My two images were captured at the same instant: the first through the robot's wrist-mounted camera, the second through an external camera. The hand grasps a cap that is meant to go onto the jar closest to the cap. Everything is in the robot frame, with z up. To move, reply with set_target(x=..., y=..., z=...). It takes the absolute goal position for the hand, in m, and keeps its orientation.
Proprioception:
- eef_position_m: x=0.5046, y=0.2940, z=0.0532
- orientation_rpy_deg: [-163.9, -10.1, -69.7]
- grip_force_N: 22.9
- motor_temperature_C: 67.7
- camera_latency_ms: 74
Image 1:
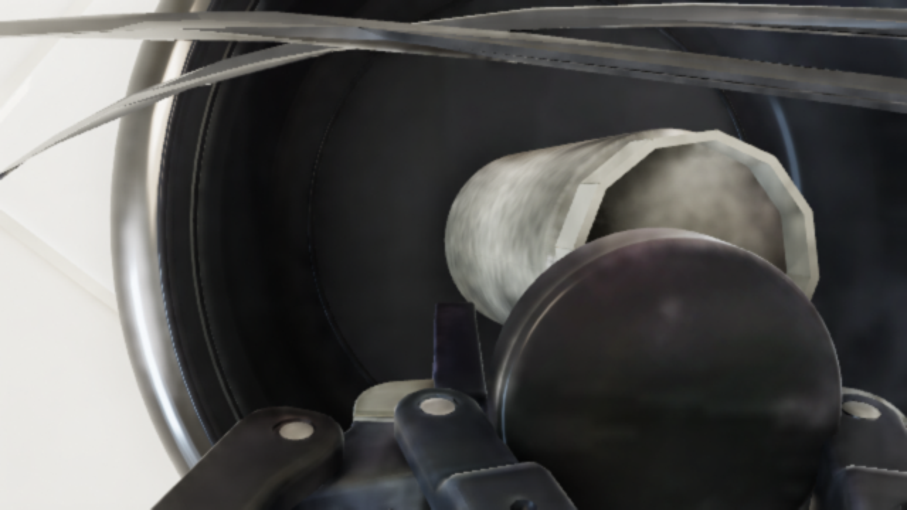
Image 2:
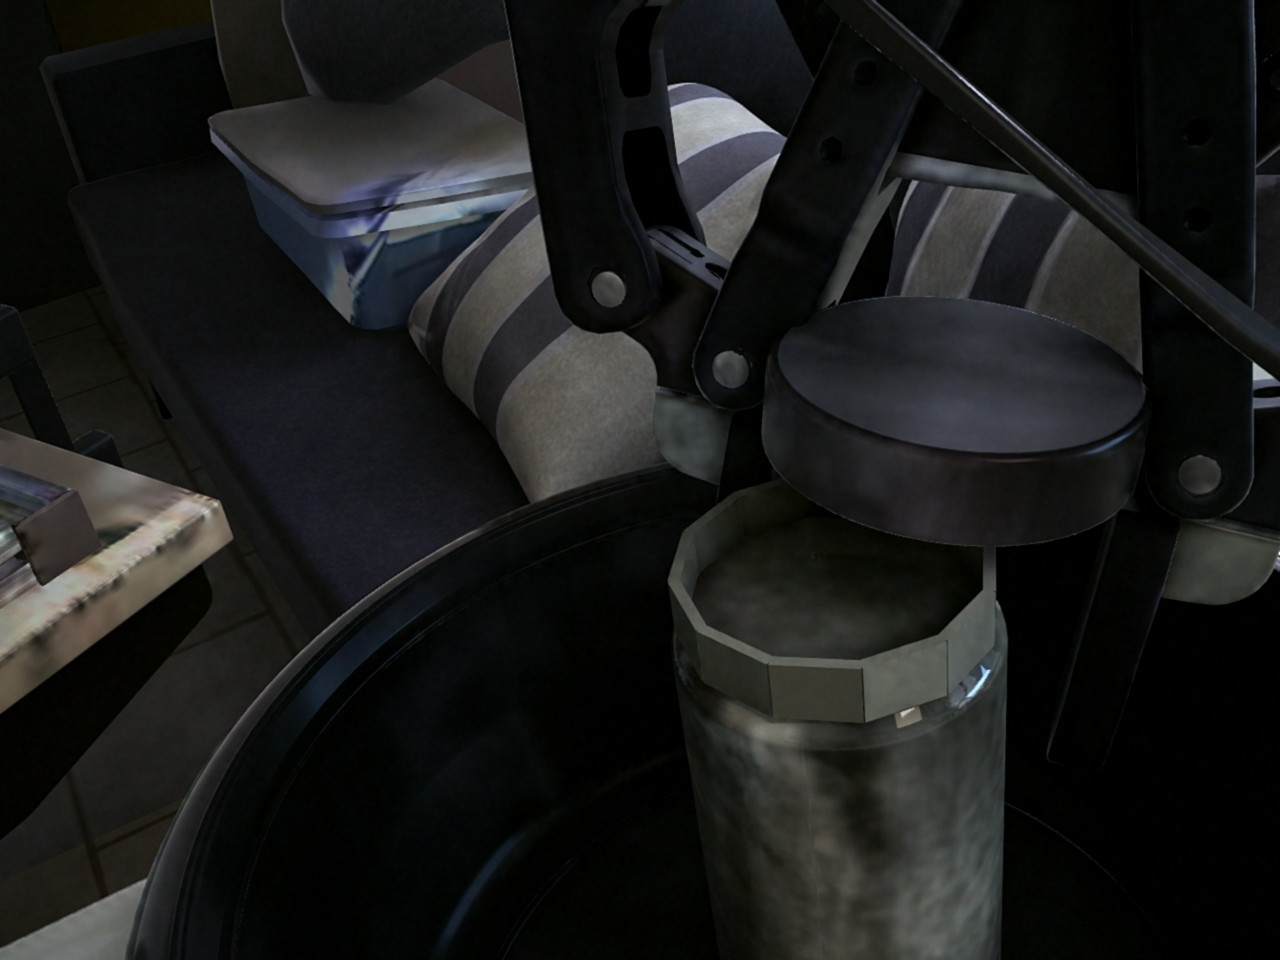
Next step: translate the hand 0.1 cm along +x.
set_target(x=0.5056, y=0.2940, z=0.0532)

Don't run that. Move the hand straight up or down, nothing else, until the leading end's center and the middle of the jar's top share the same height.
set_target(x=0.5046, y=0.2940, z=0.0469)
